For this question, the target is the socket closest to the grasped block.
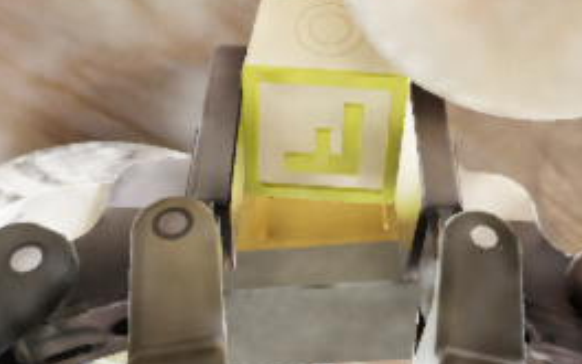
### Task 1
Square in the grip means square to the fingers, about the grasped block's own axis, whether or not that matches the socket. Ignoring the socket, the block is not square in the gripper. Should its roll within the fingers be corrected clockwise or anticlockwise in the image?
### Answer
Anticlockwise
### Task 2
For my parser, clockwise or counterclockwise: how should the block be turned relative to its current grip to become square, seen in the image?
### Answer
counterclockwise
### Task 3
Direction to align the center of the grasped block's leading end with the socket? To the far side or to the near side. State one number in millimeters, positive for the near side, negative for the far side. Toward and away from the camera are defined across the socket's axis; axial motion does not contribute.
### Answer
-11.2
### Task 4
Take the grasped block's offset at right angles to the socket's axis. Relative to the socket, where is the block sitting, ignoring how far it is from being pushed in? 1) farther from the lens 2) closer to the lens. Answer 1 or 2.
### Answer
2
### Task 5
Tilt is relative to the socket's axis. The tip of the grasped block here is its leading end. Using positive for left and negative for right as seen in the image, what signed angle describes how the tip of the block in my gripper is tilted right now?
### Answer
8°
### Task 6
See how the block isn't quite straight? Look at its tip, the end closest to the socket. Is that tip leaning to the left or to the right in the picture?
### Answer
Left
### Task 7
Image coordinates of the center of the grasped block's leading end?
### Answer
[323, 149]
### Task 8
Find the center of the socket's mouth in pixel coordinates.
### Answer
[319, 185]
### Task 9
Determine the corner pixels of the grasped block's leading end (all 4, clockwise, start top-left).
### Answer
[263, 102], [389, 111], [394, 206], [244, 196]
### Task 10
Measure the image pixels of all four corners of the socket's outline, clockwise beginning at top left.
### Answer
[262, 146], [378, 138], [387, 230], [250, 239]
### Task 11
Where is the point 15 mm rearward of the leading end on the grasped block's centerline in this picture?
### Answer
[327, 90]
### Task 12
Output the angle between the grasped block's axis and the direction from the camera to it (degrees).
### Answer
51 deg
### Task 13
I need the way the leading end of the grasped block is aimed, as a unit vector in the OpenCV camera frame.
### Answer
[-0.07, 0.85, 0.52]
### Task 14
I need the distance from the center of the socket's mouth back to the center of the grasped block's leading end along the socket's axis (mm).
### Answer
19.3 mm
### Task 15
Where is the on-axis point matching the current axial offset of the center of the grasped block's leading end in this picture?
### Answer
[311, 119]
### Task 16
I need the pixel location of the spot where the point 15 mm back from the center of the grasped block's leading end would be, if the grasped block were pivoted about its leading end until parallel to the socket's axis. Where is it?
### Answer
[316, 90]
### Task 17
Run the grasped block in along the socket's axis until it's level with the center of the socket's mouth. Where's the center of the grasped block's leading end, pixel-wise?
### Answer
[331, 217]
